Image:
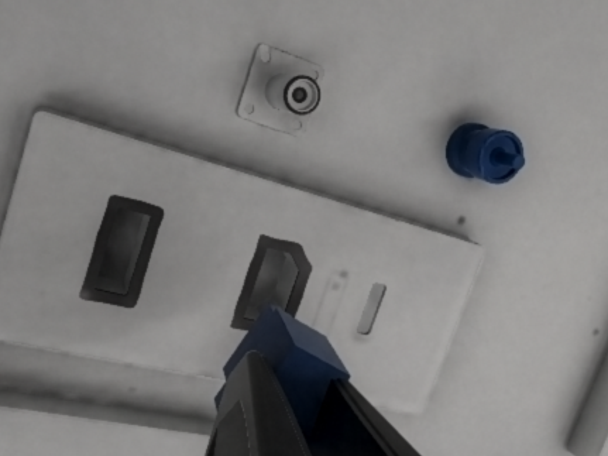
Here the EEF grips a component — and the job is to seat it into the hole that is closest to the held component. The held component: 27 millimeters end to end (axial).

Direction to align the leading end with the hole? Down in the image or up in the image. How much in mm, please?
Up, 3.2 mm

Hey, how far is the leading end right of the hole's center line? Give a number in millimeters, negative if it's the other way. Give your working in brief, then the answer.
Leading end at (260, 344), hole at (274, 288)
Gap along the axis ≈ 23.3 mm
Pushed straight in, it lands at (235, 305)
Its miss has a component of 39.1 px left
Scale that way ≈ 4.05 px/mm
Offset = 39.1 / 4.05 = 9.7 mm
Final answer: -9.7

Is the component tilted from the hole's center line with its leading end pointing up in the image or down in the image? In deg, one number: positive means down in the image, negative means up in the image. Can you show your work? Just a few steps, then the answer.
Leading end at (260, 344)
10 mm back along its center line: (269, 365)
If it were straight, that would be at (274, 364)
The difference has a component of 0.6 px down in the image
At about 4.74 px/mm, that's 0.6 / 4.74 = 0.1 mm
Its tail end leans asin(0.1 / 10) = 1° that way, so its leading end points up in the image
Final answer: -1
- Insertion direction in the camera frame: [-0.32, -0.24, 0.92]
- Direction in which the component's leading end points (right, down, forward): [-0.23, -0.26, 0.94]
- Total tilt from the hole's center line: 5°
